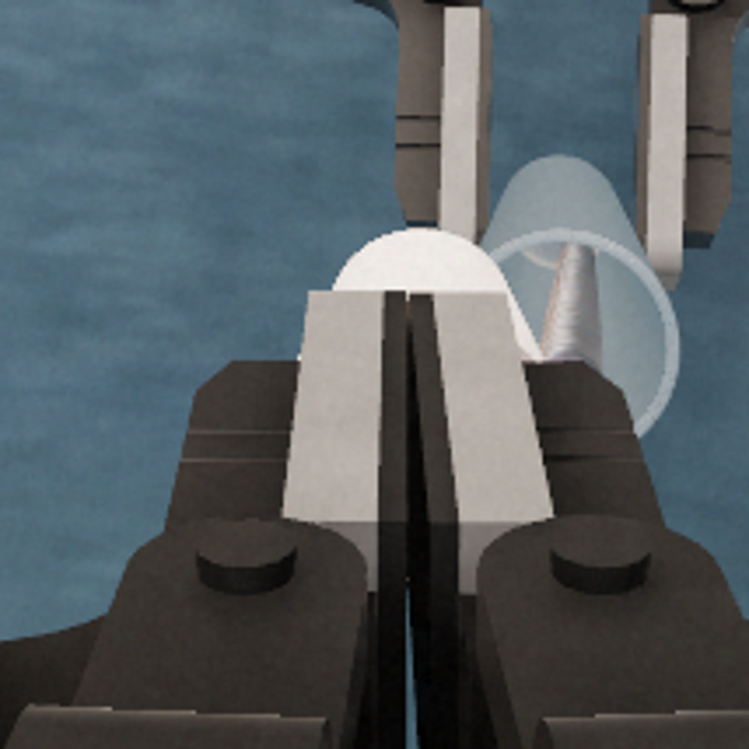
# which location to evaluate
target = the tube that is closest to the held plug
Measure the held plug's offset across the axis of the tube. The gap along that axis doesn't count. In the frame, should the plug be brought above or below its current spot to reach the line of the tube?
Below

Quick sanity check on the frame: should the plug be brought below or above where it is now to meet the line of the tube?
Below

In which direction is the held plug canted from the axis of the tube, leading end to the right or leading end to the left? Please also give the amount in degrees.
Can't tell exactly from this view: somewhere between 22° left and 17° right. I'd look again from closer, or from another side.

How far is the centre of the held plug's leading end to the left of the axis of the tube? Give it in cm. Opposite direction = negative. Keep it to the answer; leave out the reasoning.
1.17

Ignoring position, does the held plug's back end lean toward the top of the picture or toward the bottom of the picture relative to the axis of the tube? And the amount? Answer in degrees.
Unclear from this view: probably between 10° down and 49° down. I'd look again from closer, or from another side.
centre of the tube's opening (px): [562, 347]
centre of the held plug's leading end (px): [421, 315]
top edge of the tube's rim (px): [561, 242]

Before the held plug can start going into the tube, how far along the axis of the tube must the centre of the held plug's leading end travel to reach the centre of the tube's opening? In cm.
Hard to tell from nearly end-on: probably 0.30 to 2.40 cm. A look from the side would help.
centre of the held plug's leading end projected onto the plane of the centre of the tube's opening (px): [433, 293]
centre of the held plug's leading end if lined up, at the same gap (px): [564, 375]
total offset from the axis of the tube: 1.26 cm
